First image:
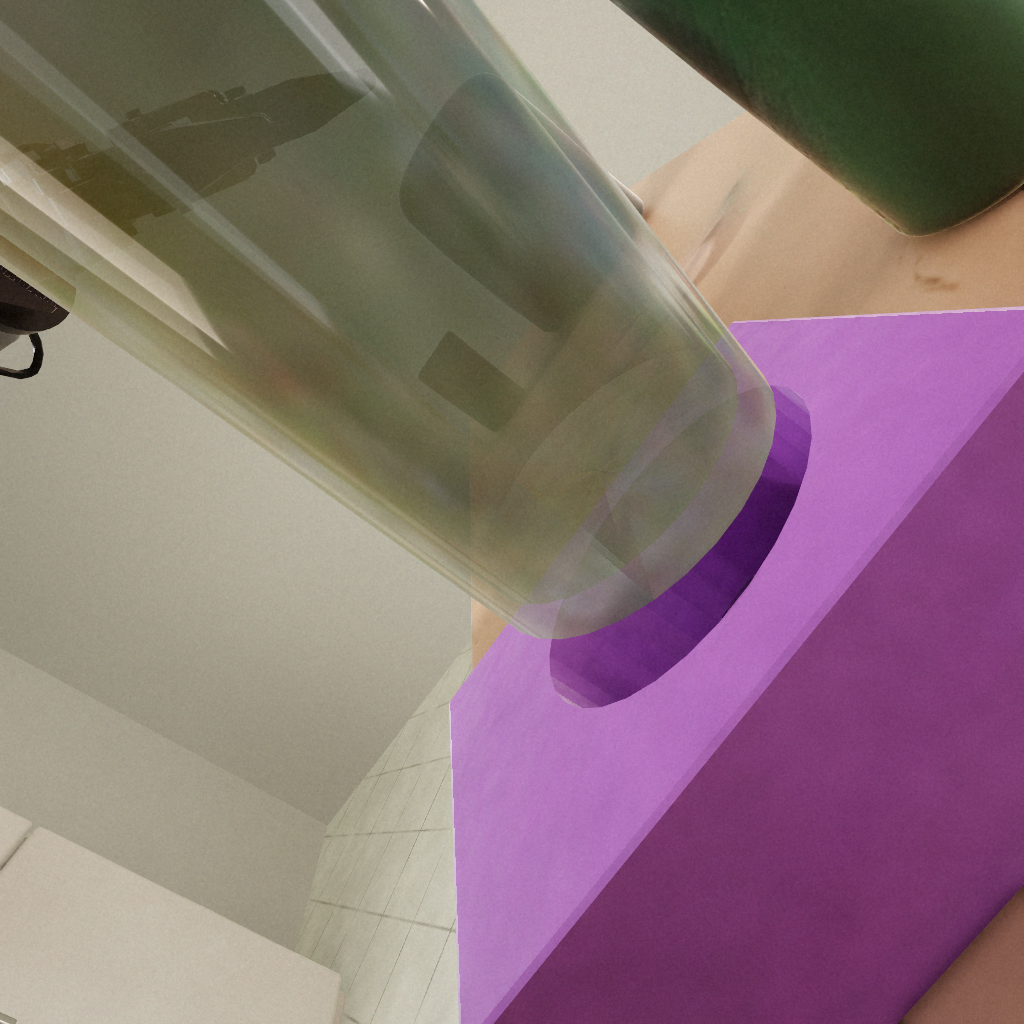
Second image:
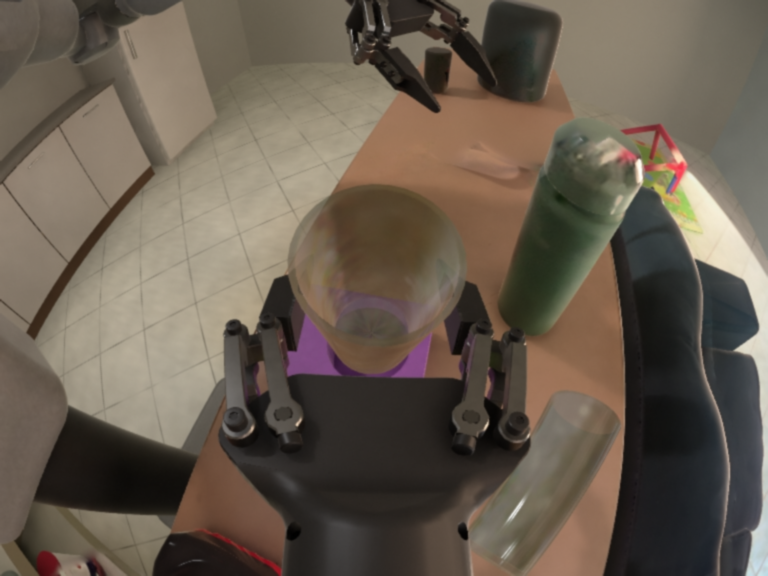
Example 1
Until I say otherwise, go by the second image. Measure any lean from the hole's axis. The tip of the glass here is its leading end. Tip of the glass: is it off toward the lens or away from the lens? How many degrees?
Away from the lens, 14°

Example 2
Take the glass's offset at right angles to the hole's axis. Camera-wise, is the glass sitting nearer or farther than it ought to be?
farther

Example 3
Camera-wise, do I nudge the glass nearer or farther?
nearer

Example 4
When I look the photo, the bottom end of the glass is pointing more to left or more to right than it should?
left

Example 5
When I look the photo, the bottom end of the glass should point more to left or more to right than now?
right

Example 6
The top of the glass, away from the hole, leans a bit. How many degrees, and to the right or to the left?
3° to the right

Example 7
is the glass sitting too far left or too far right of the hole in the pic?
too far right
